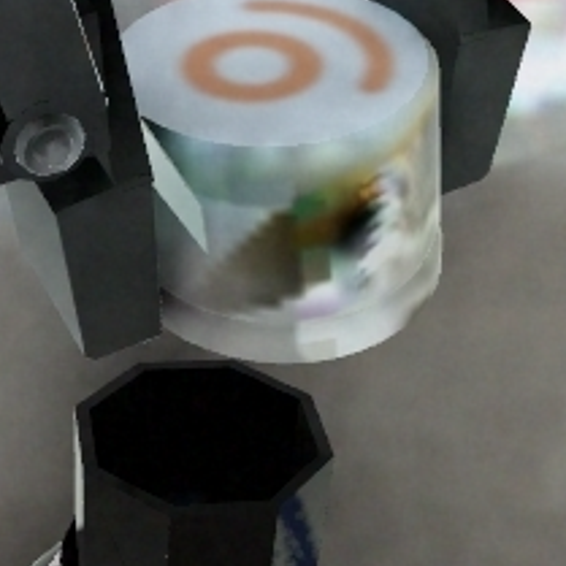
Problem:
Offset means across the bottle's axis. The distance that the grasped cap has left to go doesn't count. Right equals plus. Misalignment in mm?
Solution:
6.1 mm
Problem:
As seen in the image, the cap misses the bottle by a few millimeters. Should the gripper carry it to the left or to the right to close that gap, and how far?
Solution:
To the left, 6.1 mm
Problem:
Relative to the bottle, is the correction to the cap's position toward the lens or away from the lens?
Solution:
Toward the lens
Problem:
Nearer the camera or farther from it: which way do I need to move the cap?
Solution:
Nearer the camera.
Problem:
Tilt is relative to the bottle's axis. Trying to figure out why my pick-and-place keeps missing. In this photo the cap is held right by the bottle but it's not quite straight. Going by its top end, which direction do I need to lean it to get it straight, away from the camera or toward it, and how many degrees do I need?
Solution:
Away from the camera, 9°
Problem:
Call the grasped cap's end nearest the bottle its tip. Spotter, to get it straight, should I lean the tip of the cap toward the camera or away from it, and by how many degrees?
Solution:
Toward the camera, 9°
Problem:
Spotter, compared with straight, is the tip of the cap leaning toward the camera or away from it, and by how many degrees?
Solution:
Away from the camera, 9°
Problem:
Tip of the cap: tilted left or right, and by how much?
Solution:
Right by 8°
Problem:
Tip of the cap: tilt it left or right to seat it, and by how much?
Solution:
Left by 8°
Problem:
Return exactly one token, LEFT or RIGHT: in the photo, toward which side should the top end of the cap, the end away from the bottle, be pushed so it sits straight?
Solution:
RIGHT
